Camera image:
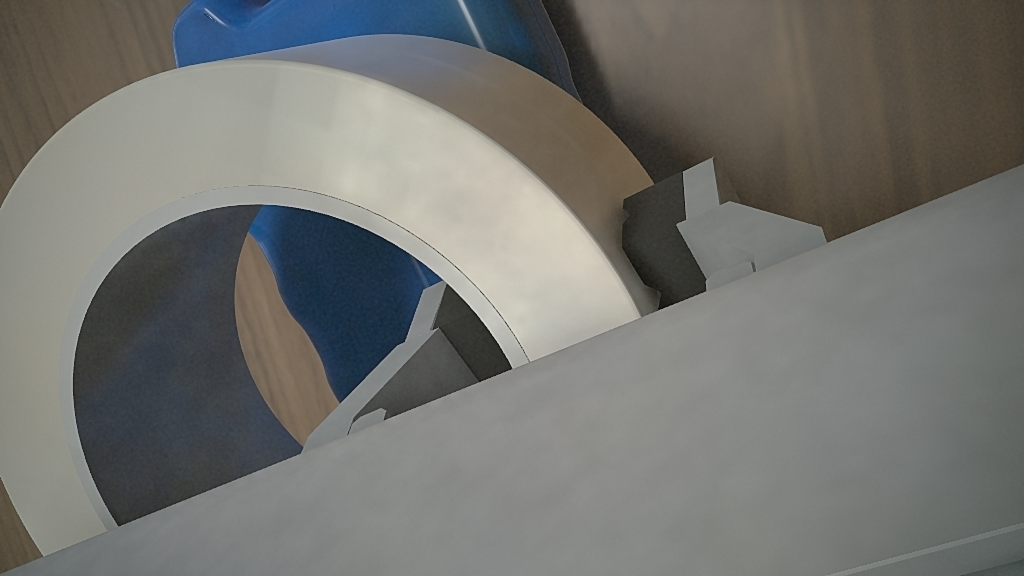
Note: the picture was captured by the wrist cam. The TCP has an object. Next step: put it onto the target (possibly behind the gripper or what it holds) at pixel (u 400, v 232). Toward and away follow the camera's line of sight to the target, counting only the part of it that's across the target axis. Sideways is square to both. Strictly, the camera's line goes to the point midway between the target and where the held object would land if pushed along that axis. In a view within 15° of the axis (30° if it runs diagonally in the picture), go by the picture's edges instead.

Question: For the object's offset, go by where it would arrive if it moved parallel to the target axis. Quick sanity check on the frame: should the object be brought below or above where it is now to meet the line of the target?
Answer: Above

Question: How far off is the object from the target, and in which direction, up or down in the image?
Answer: 18.2 mm down

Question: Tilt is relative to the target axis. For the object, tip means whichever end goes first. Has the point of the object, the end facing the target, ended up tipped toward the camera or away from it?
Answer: Away from it
